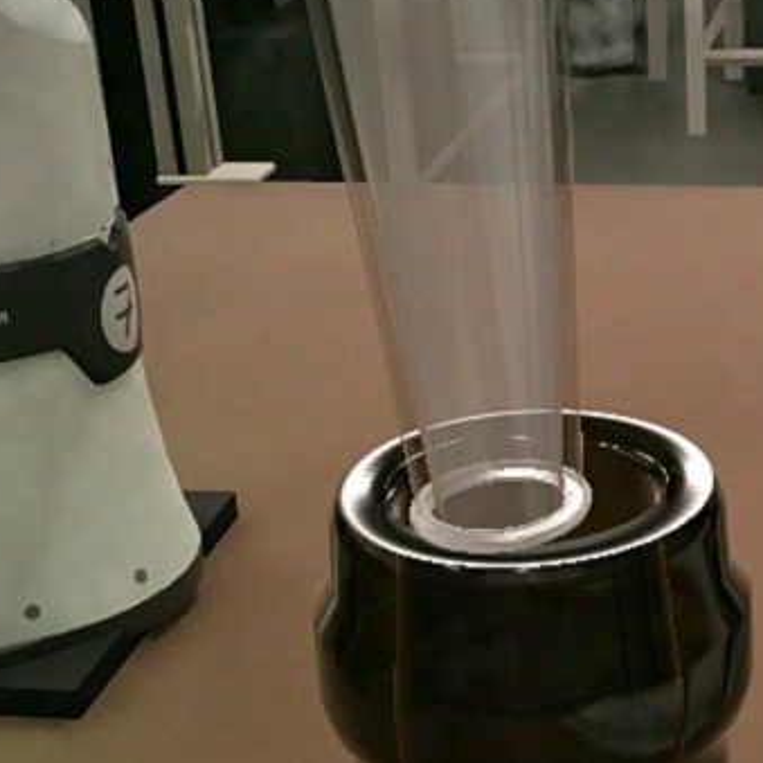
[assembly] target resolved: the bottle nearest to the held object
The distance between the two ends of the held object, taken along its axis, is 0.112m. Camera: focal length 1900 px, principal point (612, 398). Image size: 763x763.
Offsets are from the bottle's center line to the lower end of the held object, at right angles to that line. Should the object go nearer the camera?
No

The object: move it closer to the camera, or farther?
Farther

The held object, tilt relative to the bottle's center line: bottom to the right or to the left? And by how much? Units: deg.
3° right

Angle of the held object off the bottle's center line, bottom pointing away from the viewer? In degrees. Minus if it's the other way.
+1

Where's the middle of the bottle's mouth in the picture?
(526, 482)

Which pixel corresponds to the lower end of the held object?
(502, 515)

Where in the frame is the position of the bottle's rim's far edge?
(522, 430)

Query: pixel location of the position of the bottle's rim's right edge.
(663, 473)

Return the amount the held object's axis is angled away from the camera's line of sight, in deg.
64

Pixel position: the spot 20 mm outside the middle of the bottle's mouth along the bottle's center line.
(509, 220)

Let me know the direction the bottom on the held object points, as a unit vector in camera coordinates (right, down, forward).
[0.09, 0.92, 0.39]

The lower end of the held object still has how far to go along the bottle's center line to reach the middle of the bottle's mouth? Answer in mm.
3 mm

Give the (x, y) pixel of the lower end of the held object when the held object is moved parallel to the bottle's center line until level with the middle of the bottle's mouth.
(504, 551)
